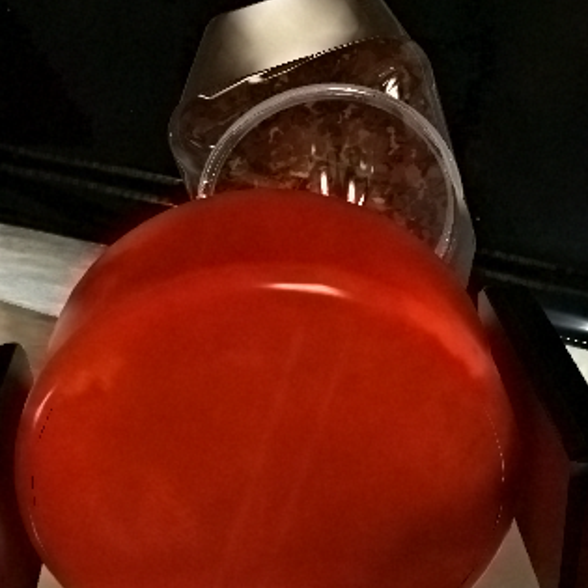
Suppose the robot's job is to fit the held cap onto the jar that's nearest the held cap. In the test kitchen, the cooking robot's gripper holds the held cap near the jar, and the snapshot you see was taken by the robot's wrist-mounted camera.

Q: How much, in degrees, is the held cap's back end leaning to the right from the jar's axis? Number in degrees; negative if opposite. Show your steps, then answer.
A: Leading end at (267, 400)
20 mm back along its center line: (265, 498)
If it were straight, that would be at (266, 500)
The difference has a component of 0.4 px to the left
At about 9.29 px/mm, that's 0.4 / 9.29 = 0.0 mm
Its back end leans asin(0.0 / 20) = 0° that way
Final answer: 0

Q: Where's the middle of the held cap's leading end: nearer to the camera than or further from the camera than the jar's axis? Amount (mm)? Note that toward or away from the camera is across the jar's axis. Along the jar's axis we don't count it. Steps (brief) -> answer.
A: Leading end at (267, 400), jar at (337, 257)
Gap along the axis ≈ 57.1 mm
Pushed straight on, it lands at (268, 226)
Its miss has a component of 37.0 px nearer to the camera
Scale that way ≈ 5.1 px/mm
Offset = 37.0 / 5.1 = 7.3 mm
Final answer: nearer, 7.3 mm

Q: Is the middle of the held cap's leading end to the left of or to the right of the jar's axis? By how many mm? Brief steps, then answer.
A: Leading end at (267, 400), jar at (337, 257)
Gap along the axis ≈ 57.1 mm
Pushed straight on, it lands at (268, 226)
Its miss has a component of 66.2 px to the left
Scale that way ≈ 5.56 px/mm
Offset = 66.2 / 5.56 = 11.9 mm
Final answer: left, 11.9 mm
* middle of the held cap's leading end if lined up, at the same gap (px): (363, 440)
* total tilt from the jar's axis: 1°
